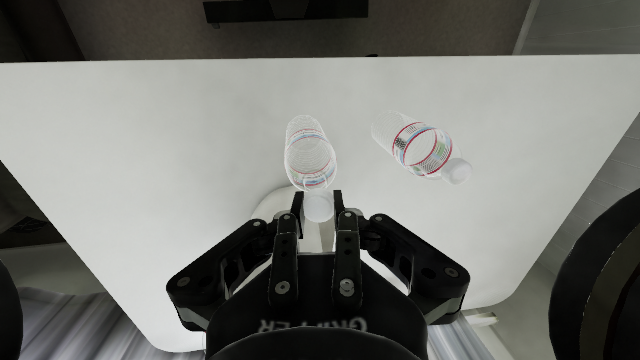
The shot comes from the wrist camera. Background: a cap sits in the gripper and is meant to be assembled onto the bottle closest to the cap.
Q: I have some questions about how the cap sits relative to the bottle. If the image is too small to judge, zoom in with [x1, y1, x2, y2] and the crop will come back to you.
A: [280, 150, 380, 250]
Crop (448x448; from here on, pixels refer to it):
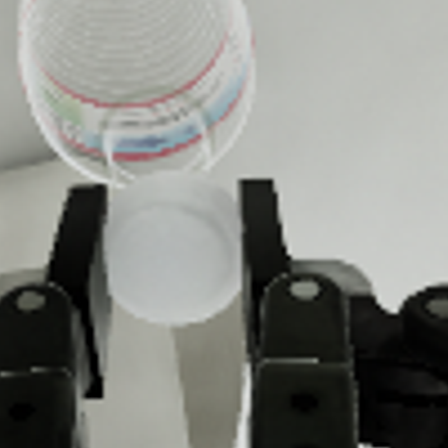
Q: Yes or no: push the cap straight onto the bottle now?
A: No. Swing the cap's rear end 6.3° right and 4.9° farther from the camera, pivoting on its leading end. Then push it straight on.
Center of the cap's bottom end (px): (173, 234)
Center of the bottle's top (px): (161, 164)
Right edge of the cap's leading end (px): (245, 222)
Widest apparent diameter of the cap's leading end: 146 px
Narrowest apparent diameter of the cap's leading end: 125 px
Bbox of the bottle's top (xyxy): [110, 119, 211, 206]
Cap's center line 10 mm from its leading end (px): (173, 262)
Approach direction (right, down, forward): [-0.13, -0.48, 0.87]
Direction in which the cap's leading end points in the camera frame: [0.00, -0.42, 0.91]
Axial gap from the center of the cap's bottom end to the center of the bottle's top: 26.9 mm
